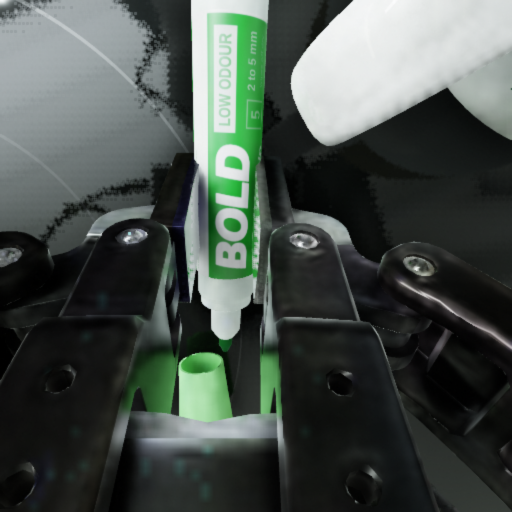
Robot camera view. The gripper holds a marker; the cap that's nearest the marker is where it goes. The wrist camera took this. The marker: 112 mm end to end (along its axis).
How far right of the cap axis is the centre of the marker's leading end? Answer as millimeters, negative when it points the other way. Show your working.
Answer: Leading end at (225, 350), cap at (201, 362)
Gap along the axis ≈ 5.4 mm
Pushed straight in, it lands at (226, 365)
Its miss has a component of 25.1 px right
Scale that way ≈ 2.98 px/mm
Offset = 25.1 / 2.98 = 8.4 mm
So: 8.4
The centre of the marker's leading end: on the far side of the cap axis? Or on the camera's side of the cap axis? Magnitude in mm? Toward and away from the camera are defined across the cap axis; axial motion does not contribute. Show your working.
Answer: Leading end at (225, 350), cap at (201, 362)
Gap along the axis ≈ 5.4 mm
Pushed straight in, it lands at (226, 365)
Its miss has a component of 6.0 px towards the camera
Scale that way ≈ 1.46 px/mm
Offset = 6.0 / 1.46 = 4.1 mm
So: Camera's side, 4.1 mm
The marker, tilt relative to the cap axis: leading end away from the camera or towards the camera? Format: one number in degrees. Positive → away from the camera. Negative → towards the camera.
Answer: 10
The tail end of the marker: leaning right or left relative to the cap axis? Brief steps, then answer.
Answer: Leading end at (225, 350)
50 mm back along its center line: (227, 201)
If it were straight, that would be at (214, 198)
The difference has a component of 11.3 px right
At about 3.43 px/mm, that's 11.3 / 3.43 = 3.3 mm
Its tail end leans asin(3.3 / 50) = 4° that way, so its leading end points left
So: Right
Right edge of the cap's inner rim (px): (221, 360)
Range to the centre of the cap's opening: 12.7 cm
